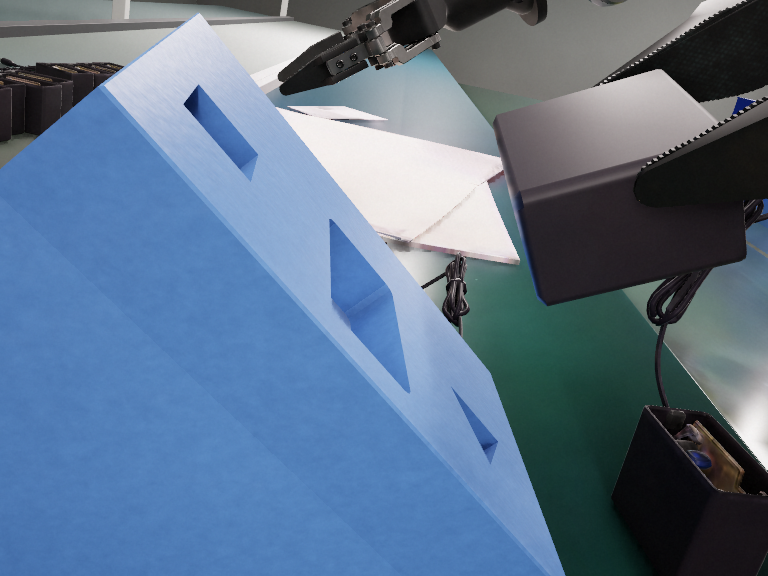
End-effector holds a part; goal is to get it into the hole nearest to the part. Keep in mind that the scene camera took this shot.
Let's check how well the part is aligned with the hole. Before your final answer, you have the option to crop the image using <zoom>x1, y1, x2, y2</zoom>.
<zoom>210, 20, 680, 490</zoom>
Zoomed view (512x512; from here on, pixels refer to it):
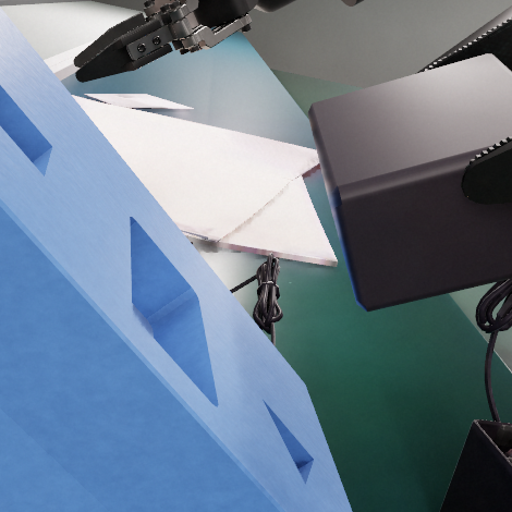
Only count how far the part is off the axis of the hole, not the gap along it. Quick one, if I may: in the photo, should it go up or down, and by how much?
Up, 1.3 mm
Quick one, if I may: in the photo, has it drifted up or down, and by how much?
Down, 1.3 mm
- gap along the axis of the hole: 40.2 mm
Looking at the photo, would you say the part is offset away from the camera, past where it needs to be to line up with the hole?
No
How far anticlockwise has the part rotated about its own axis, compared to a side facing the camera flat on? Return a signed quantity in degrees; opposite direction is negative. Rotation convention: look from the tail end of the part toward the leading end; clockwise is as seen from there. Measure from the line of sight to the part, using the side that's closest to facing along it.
26
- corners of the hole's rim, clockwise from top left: [129, 212], [198, 294], [220, 412], [132, 313]
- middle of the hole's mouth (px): [170, 302]
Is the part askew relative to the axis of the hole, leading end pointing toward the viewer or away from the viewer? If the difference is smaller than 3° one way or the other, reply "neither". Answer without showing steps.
neither
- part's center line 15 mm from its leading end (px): [404, 181]
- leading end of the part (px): [330, 200]
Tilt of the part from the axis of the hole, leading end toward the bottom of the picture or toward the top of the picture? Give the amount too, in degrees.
up, 20°
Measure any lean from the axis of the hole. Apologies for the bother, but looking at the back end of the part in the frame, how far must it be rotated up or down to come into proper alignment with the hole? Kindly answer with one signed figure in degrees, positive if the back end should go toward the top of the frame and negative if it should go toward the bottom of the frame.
+20°
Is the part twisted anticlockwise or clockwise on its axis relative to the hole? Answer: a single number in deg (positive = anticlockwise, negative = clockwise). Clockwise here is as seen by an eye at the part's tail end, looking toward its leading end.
1
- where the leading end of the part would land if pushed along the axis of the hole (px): [171, 309]
